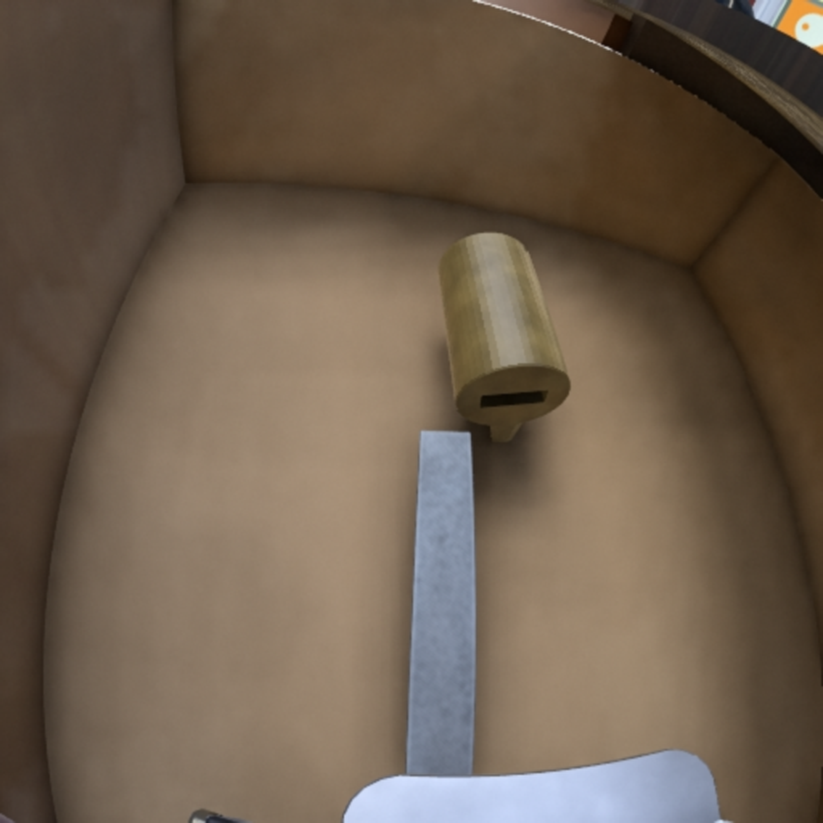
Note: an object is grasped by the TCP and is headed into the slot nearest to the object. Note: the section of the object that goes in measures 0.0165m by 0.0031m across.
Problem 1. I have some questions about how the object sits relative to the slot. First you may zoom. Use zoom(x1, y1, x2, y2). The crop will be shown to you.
zoom(280, 350, 600, 670)
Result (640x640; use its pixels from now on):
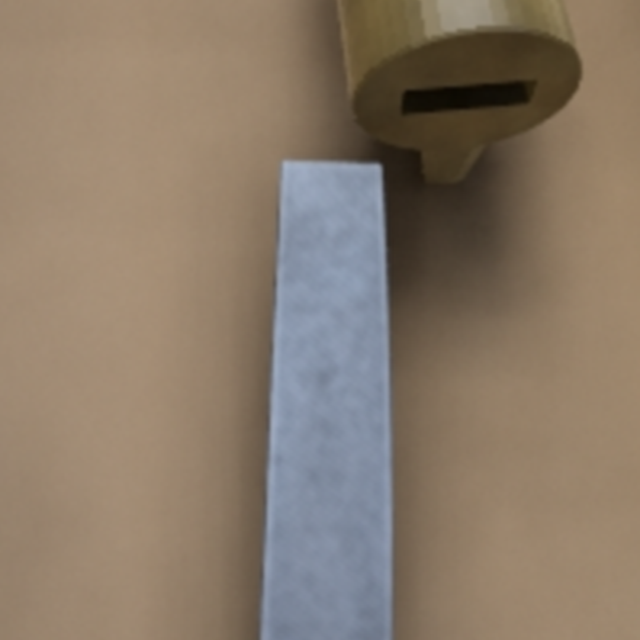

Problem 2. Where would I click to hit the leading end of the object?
[331, 165]

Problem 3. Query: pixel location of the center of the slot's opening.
[468, 97]

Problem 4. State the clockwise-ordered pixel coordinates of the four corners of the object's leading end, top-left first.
[280, 159], [382, 162], [380, 170], [279, 167]

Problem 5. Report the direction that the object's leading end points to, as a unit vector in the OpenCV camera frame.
[0.03, -0.88, 0.48]

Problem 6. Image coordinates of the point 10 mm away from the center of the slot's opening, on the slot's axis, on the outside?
[480, 155]

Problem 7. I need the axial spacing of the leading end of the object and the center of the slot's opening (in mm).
7 mm

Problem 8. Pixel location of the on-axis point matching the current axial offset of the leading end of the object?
[477, 139]

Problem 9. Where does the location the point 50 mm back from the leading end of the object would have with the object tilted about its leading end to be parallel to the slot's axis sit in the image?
[362, 501]

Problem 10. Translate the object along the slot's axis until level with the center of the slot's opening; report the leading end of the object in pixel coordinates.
[326, 122]

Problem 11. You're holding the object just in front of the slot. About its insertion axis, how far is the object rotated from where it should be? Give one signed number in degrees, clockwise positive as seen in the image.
+5°

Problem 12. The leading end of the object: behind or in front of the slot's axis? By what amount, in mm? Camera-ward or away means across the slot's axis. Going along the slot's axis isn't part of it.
behind, 1 mm

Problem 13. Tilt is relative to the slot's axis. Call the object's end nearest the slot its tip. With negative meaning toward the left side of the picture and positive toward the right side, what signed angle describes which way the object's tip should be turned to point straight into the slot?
-5°

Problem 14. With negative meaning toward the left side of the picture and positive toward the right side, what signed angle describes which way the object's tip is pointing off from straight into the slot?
+5°
